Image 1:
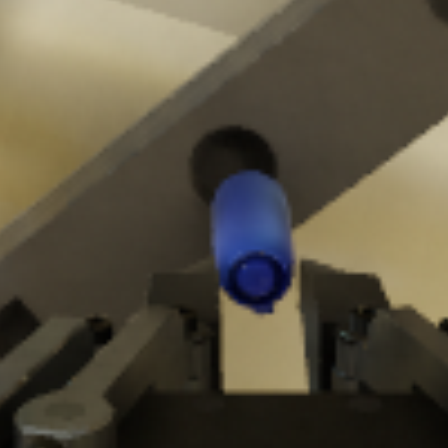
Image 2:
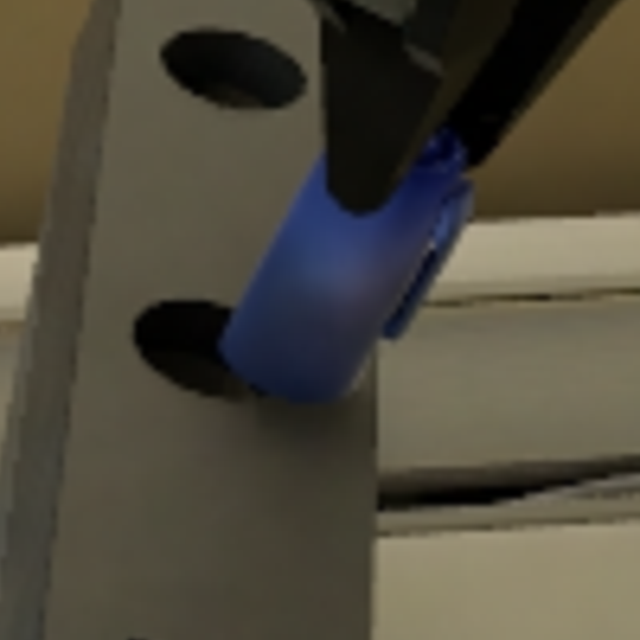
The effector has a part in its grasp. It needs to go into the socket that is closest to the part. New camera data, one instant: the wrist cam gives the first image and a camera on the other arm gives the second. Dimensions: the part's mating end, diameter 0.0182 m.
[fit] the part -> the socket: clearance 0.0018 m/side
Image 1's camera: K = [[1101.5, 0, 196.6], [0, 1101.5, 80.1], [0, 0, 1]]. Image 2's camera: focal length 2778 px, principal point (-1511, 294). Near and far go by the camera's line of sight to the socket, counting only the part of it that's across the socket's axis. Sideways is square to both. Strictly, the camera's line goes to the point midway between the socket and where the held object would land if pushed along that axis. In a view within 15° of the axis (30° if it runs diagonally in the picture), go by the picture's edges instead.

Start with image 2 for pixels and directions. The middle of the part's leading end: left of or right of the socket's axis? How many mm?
9.5 mm right

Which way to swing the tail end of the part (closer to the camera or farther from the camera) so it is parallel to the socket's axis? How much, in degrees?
1° closer
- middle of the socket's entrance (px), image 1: (232, 169)
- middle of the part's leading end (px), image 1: (249, 205)
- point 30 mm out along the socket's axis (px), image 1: (232, 214)
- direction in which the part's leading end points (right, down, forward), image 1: [0.01, -0.24, 0.97]
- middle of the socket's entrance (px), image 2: (211, 348)
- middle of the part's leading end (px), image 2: (287, 363)
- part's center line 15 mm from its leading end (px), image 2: (327, 289)
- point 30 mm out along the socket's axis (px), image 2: (288, 200)
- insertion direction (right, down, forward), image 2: [0.06, 0.72, 0.69]
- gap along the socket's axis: 2.5 mm
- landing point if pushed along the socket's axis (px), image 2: (280, 374)
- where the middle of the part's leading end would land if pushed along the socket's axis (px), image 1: (249, 202)

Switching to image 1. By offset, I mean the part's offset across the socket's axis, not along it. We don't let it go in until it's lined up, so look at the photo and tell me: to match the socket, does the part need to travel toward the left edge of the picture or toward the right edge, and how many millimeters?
Toward the left edge, 4.0 mm

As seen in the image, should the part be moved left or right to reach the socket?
Left
